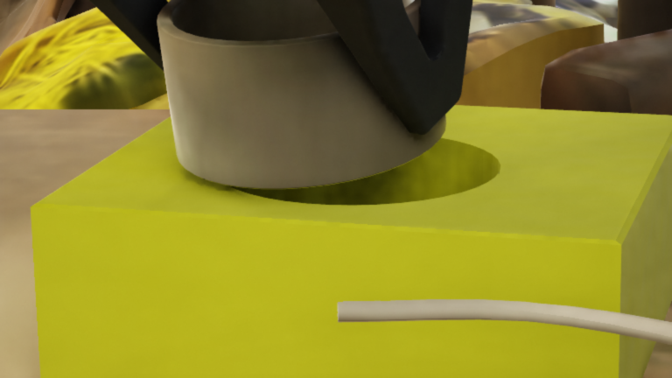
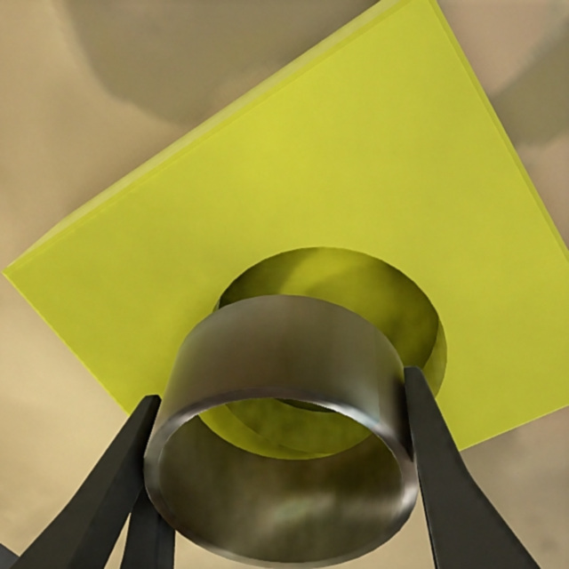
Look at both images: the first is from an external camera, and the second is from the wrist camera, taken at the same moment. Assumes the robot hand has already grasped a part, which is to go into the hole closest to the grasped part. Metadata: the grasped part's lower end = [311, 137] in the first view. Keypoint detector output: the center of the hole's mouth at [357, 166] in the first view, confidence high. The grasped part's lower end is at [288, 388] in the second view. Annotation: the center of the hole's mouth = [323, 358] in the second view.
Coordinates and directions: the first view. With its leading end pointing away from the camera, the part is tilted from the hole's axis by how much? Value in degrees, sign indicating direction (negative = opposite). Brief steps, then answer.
If it were straight, the part would be seen about 76° from end-on
It's seen about 70° from end-on
Its back end leans 76 - 70 = 6° closer to the camera, so its leading end points farther from the camera
Final answer: 6

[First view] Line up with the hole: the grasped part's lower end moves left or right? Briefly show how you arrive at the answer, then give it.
Leading end at [311, 137], hole at [357, 166]
Gap along the axis ≈ 5.5 mm
Pushed straight in, it lands at [311, 163]
Its miss has a component of 45.8 px left
Scale that way ≈ 4.88 px/mm
Offset = 45.8 / 4.88 = 9.4 mm
Final answer: Right

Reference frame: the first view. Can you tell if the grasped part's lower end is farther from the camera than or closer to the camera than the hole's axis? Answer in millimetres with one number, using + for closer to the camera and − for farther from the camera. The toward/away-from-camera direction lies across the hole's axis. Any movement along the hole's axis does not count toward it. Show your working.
The first view: leading end at [311, 137], hole at [357, 166]
The second view: leading end at [288, 388], hole at [323, 358]
Let g be the gap along the axis, d the offset away from the first view's camera, and s the offset to the right in the first view
s ≈ -9.4 mm
In the first view it looks 6.0 mm out along the axis: 0.97 g + 0.26 d = 6.0
In the second view it looks -7.7 mm across the axis (right is positive): -0.8 d + 0.61 s = -7.7
Solving: g = 5.5 mm, d = 2.5 mm
Final answer: -2.5

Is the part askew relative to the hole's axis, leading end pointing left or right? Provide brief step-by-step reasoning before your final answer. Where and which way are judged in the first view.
Leading end at [311, 137]
20 mm back along its center line: [300, 45]
If it were straight, that would be at [309, 41]
The difference has a component of 9.2 px left
At about 4.96 px/mm, that's 9.2 / 4.96 = 1.9 mm
Its back end leans asin(1.9 / 20) = 5° that way, so its leading end points right
Final answer: Right
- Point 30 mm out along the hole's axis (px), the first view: [355, 21]
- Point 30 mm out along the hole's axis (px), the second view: [316, 438]
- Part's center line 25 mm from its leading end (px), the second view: [280, 472]
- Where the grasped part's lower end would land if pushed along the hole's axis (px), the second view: [290, 375]
